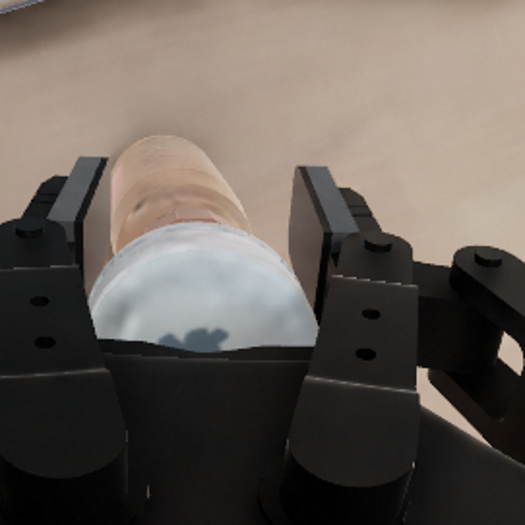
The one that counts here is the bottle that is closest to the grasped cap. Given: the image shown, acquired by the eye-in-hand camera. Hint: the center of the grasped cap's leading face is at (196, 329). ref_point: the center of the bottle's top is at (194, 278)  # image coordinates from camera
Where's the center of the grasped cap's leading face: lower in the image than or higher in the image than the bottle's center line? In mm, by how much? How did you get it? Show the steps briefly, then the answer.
Leading end at (196, 329), bottle at (194, 278)
Gap along the axis ≈ 64.3 mm
Pushed straight on, it lands at (180, 249)
Its miss has a component of 29.0 px up in the image
Scale that way ≈ 3.51 px/mm
Offset = 29.0 / 3.51 = 8.3 mm
So: Higher, 8.3 mm
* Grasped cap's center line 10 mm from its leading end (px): (198, 347)
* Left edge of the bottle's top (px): (130, 279)
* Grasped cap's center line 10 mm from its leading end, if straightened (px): (200, 349)
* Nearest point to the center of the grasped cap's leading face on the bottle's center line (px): (217, 369)
